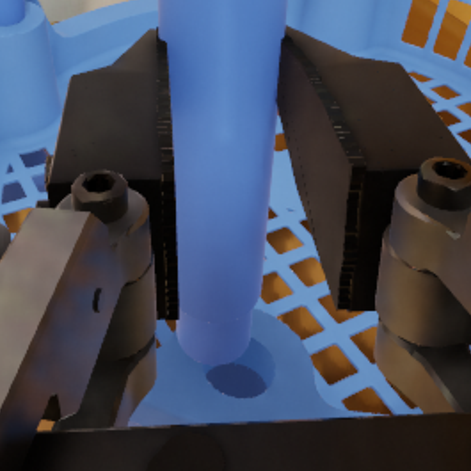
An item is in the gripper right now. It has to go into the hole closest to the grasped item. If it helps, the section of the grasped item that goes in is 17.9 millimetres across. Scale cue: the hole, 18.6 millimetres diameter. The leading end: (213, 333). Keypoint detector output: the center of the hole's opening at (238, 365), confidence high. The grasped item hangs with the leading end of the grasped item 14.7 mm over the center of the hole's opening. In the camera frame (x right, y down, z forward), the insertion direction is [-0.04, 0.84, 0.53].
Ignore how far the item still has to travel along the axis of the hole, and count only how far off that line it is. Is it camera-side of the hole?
Yes.
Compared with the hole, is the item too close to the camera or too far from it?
Too close
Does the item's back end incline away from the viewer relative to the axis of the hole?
No
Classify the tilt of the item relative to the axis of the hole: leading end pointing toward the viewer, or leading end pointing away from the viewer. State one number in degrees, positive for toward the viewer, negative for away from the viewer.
-6
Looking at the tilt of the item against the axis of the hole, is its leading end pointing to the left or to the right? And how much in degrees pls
Right, 3 deg
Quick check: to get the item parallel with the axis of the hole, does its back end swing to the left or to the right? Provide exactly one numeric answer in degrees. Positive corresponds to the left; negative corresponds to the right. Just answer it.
-3
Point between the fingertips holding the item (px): (215, 39)
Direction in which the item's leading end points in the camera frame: [0.02, 0.79, 0.61]
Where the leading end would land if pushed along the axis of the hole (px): (209, 371)
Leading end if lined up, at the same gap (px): (244, 327)
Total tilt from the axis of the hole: 6 deg
